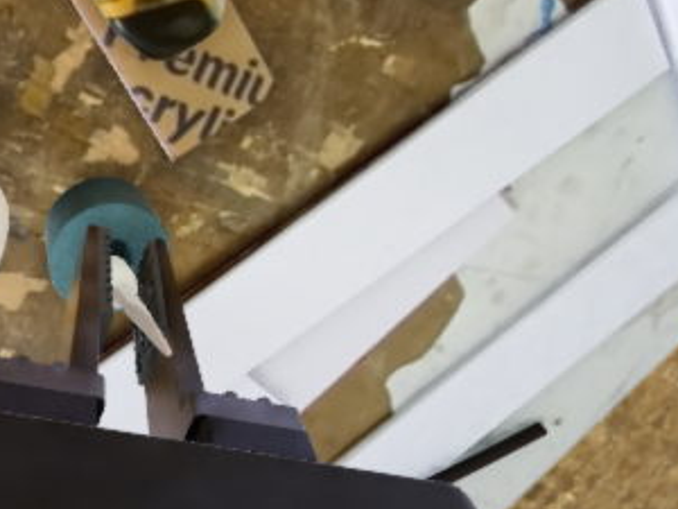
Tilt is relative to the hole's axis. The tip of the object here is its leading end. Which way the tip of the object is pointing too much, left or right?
It points too much to the left.
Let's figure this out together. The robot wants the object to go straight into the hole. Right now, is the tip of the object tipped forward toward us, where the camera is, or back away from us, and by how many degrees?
Back away from us, 20 degrees.
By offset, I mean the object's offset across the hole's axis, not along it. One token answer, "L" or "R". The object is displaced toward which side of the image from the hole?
L
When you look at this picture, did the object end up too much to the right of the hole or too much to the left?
left
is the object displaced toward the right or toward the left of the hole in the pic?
toward the left
